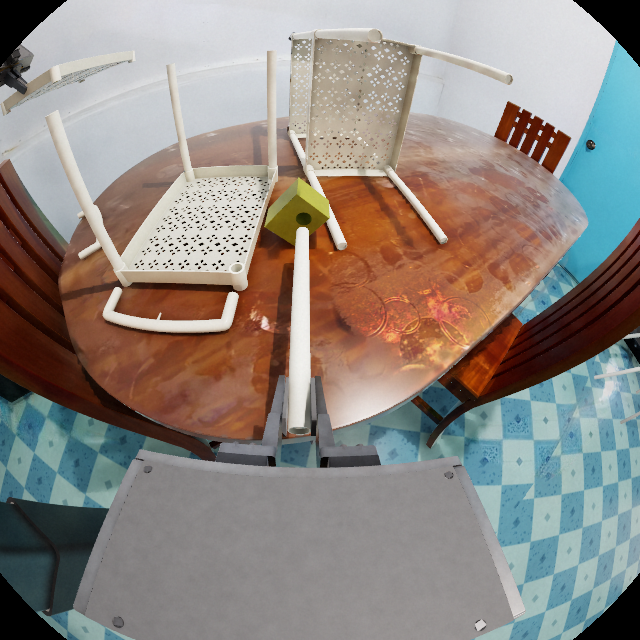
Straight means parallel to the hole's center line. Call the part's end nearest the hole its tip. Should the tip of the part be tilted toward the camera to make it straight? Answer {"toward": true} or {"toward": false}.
{"toward": true}
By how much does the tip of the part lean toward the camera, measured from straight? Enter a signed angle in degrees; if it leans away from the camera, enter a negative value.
-8°
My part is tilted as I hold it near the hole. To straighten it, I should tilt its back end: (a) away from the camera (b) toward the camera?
a
